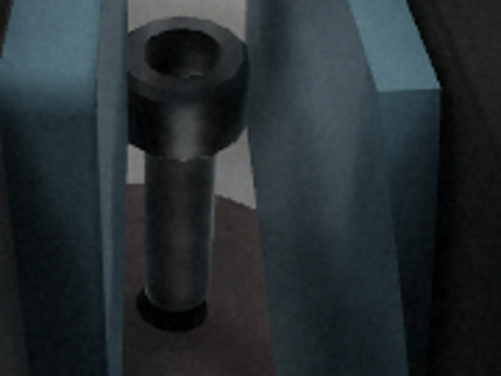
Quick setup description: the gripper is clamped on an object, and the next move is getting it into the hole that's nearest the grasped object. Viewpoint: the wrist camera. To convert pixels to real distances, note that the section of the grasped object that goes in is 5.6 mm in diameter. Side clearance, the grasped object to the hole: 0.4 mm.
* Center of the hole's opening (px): (171, 306)
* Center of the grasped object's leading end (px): (176, 289)
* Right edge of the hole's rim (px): (208, 314)
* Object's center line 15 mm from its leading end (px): (180, 166)
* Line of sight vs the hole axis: 45.6°
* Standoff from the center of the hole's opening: 2.3 mm
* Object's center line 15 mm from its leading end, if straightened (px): (210, 153)
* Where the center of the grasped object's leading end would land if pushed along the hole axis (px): (172, 307)

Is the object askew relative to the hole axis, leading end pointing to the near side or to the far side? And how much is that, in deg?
Far side, 8.3°

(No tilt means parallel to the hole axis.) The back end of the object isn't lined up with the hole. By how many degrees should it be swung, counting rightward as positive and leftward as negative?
+7.8°

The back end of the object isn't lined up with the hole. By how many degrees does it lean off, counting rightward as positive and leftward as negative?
-7.8°
